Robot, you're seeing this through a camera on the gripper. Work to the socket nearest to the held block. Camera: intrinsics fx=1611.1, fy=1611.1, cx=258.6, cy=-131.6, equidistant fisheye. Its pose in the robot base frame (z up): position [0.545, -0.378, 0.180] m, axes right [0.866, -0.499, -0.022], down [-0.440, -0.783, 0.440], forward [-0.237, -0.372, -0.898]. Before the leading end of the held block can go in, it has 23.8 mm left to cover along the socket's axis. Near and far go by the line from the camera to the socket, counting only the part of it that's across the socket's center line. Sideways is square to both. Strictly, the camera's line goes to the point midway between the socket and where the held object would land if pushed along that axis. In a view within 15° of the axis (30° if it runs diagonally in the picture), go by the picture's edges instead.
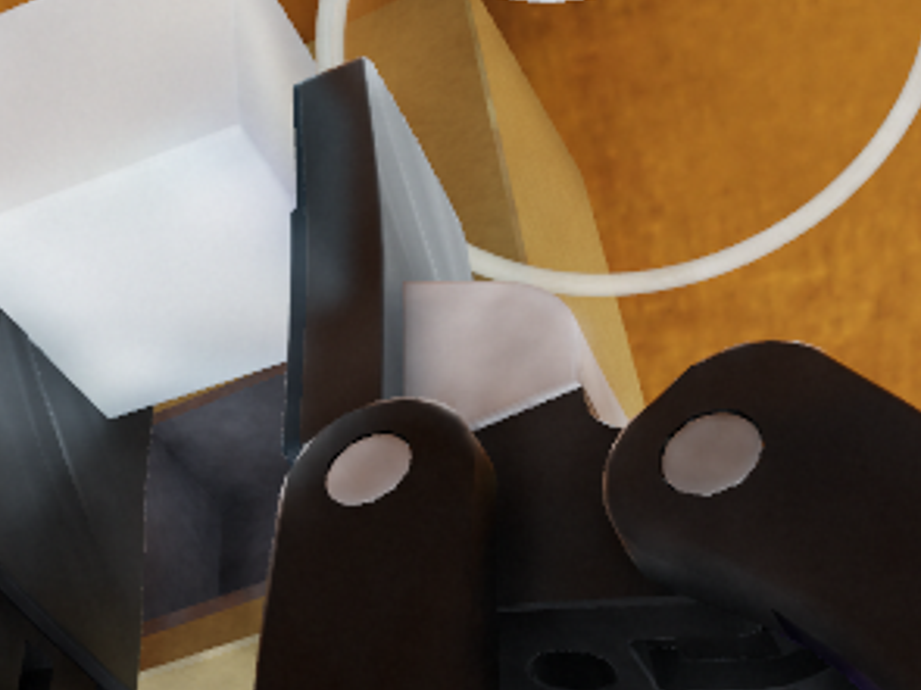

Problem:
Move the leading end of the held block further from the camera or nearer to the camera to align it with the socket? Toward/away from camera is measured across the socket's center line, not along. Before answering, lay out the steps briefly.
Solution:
Leading end at (230, 266), socket at (258, 477)
Gap along the axis ≈ 23.8 mm
Pushed straight in, it lands at (364, 438)
Its miss has a component of 35.2 px nearer to the camera
Scale that way ≈ 6.91 px/mm
Offset = 35.2 / 6.91 = 5.1 mm
=> Further

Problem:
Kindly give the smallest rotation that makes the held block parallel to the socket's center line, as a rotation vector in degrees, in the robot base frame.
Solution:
[-9, 0, 4]

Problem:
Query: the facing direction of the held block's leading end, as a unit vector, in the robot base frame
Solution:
[-0.08, -0.99, -0.15]

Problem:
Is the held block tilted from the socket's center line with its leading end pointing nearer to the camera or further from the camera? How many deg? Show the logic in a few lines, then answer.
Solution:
Leading end at (230, 266)
20 mm back along its center line: (114, 109)
If it were straight, that would be at (99, 92)
The difference has a component of 19.2 px nearer to the camera
At about 5.68 px/mm, that's 19.2 / 5.68 = 3.4 mm
Its back end leans asin(3.4 / 20) = 10° that way, so its leading end points further from the camera
=> 10 degrees further

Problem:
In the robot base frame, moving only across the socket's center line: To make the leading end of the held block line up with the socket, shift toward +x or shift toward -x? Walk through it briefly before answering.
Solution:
Move to the right ≈ -9.8 mm, along [0.89, 0.00, -0.46]
Move further from the camera ≈ 5.1 mm, along [-0.46, 0.00, -0.89]
x: -9.8 × 0.89 + 5.1 × -0.46 = -11.1 mm
=> -x

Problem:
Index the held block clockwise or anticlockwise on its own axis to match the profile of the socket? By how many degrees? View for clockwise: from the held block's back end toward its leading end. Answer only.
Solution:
1 degree anticlockwise
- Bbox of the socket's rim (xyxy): [132, 334, 391, 625]
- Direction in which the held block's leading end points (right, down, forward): [0.43, 0.74, 0.52]
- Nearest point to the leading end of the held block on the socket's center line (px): (118, 312)
